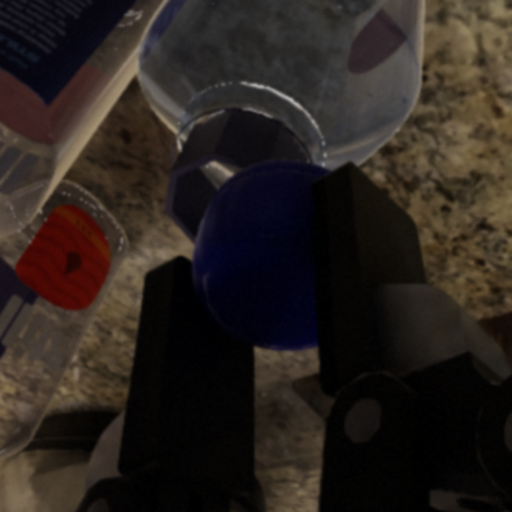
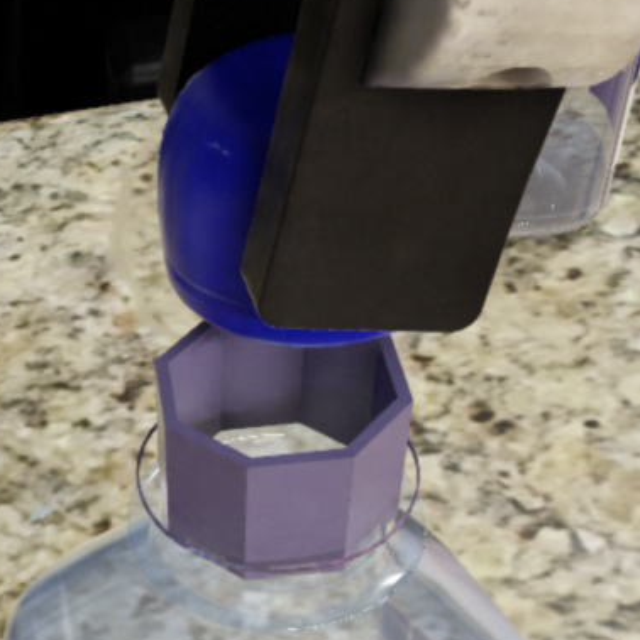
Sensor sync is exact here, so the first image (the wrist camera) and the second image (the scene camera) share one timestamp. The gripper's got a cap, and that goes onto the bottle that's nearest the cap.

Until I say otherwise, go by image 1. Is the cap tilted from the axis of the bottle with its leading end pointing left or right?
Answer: Left
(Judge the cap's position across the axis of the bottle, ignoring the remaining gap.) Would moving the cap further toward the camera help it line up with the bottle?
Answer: No
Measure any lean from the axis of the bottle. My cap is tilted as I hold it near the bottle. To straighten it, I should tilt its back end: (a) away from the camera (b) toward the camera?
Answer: a
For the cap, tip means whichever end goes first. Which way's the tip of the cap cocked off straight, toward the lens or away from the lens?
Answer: Away
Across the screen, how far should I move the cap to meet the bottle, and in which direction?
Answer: 12.5 mm to the left
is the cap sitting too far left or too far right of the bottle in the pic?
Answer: too far right
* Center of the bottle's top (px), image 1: (229, 209)
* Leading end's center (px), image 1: (292, 224)
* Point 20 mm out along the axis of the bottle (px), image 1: (202, 282)
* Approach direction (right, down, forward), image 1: [0.09, -0.64, 0.77]
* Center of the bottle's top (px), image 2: (279, 379)
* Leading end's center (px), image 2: (314, 265)
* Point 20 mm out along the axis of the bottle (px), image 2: (286, 215)
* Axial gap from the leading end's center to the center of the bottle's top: 0.46 cm
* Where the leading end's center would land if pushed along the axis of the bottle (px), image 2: (311, 300)
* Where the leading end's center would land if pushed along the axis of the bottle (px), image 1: (296, 209)
